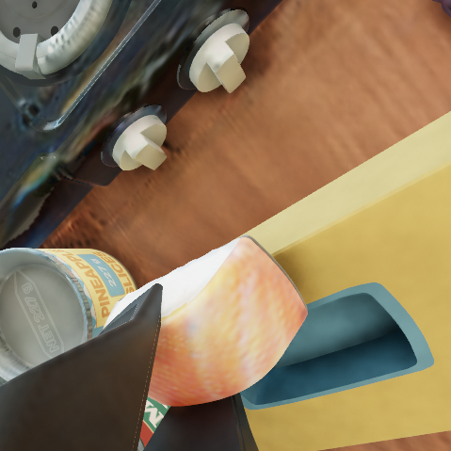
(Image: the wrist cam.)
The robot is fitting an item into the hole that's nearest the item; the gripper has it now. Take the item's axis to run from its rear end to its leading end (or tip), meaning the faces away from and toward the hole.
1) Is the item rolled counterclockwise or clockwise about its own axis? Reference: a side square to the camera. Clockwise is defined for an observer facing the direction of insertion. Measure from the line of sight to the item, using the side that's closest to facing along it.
Clockwise
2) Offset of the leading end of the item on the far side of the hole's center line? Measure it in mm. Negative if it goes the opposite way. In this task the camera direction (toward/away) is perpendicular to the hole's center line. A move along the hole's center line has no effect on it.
-14
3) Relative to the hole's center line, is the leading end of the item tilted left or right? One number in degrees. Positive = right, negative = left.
3
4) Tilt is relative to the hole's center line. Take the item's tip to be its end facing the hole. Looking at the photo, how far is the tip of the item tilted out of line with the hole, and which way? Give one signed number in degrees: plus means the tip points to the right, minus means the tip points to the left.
3°
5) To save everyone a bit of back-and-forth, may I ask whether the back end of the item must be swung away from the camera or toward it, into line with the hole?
Toward
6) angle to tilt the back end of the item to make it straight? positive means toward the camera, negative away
+4°
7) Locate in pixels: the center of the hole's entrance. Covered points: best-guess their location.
(300, 358)
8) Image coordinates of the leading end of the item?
(203, 303)
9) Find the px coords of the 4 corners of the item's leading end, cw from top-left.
(115, 300), (253, 226), (316, 308), (169, 355)
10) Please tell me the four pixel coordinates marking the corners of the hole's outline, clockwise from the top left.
(199, 353), (370, 285), (426, 365), (253, 408)
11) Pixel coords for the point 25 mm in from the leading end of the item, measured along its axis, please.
(168, 368)
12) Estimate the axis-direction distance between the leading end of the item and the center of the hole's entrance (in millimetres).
5 mm
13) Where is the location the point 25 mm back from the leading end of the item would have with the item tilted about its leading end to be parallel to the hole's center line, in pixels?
(173, 365)
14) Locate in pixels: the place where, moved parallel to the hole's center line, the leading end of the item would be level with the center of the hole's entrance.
(208, 292)
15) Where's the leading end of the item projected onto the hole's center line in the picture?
(298, 370)
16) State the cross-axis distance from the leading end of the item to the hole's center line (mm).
35 mm
